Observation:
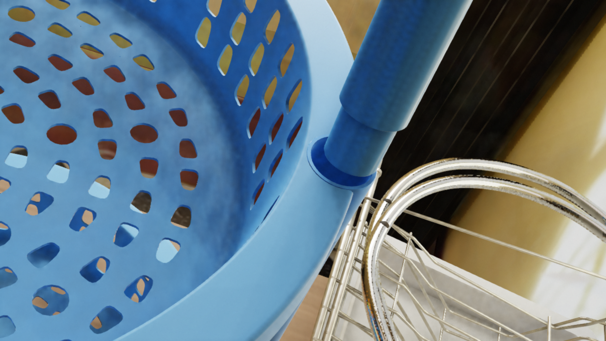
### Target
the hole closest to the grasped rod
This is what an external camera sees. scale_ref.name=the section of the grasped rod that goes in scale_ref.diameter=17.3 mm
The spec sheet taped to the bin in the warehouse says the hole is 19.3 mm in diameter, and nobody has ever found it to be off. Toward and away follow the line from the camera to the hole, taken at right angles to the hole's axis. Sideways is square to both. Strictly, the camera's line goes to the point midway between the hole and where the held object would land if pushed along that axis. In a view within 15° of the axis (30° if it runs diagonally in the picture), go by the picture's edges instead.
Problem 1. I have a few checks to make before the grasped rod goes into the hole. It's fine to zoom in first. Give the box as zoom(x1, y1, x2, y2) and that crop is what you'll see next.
zoom(180, 0, 460, 280)
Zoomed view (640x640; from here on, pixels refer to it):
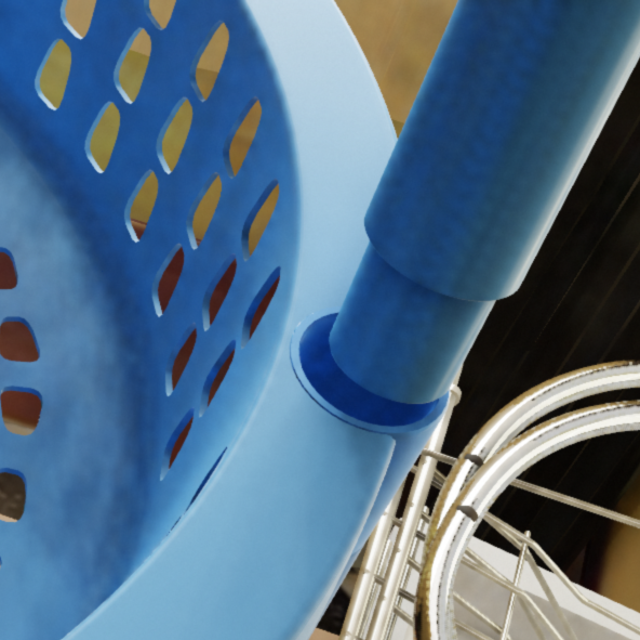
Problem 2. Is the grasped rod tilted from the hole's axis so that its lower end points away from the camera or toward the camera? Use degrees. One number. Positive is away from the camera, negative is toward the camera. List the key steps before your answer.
If it were straight, the grasped rod would be seen about 48° from end-on
It's seen about 58° from end-on
Its tail end leans 58 - 48 = 10° away from the camera, so its lower end points toward the camera
So: -10
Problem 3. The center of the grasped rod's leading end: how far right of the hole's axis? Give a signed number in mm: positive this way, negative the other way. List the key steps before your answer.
Lower end at (388,362), hole at (370,367)
Gap along the axis ≈ 2.0 mm
Pushed straight in, it lands at (383,372)
Its miss has a component of 13.7 px right
Scale that way ≈ 7.59 px/mm
Offset = 13.7 / 7.59 = 1.8 mm
So: 1.8
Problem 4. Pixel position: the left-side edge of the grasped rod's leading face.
(329,334)
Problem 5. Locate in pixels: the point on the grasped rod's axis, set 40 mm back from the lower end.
(514,99)
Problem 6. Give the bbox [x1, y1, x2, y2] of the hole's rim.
[301, 313, 439, 424]
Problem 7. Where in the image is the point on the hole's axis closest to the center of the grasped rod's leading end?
(375,357)
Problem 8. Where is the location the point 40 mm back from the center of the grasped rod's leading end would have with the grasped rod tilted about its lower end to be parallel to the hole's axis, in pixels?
(511,130)
